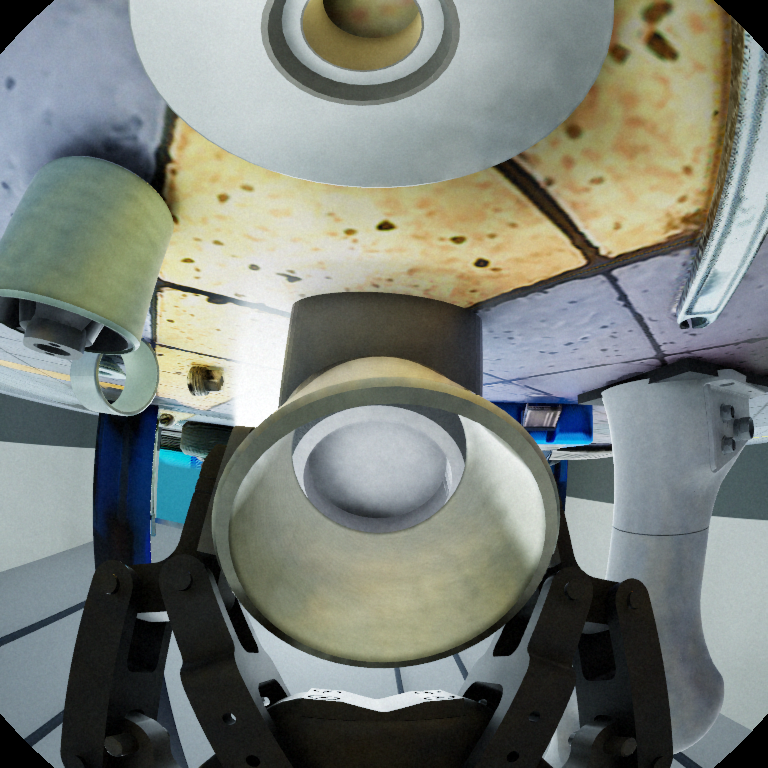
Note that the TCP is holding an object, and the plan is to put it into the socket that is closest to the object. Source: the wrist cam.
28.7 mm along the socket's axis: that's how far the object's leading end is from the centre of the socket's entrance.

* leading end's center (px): [379, 457]
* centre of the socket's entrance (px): [377, 485]
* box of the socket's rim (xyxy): [303, 419, 451, 537]
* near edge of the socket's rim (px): [378, 419]
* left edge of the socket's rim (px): [303, 483]
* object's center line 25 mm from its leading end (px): [382, 487]
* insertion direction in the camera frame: [-0.01, -0.36, 0.93]
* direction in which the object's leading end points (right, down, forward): [-0.04, -0.13, 0.99]
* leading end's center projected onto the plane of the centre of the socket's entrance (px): [380, 419]
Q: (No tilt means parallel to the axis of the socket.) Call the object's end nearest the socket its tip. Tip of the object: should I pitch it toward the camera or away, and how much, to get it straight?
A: Toward, 14°
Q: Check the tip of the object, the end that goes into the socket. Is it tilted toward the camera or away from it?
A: Away from it
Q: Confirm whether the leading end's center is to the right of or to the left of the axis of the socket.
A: right
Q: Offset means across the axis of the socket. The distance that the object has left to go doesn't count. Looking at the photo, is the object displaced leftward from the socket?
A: No
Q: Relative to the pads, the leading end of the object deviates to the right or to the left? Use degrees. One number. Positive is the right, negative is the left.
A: 0
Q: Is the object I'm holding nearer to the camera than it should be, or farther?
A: It's nearer than it should be.
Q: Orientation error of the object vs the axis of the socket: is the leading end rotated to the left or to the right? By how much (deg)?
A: 2° left
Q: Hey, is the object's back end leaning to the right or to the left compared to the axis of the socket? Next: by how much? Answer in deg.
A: 2° right
